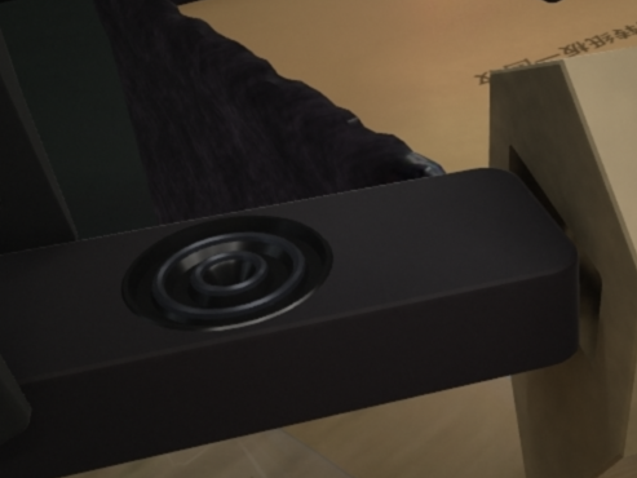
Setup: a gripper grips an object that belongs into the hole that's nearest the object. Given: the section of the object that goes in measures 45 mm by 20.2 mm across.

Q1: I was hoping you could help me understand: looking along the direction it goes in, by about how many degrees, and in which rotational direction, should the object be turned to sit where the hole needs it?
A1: 8° clockwise

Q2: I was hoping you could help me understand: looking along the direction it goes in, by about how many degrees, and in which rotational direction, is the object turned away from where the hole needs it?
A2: 8° counterclockwise
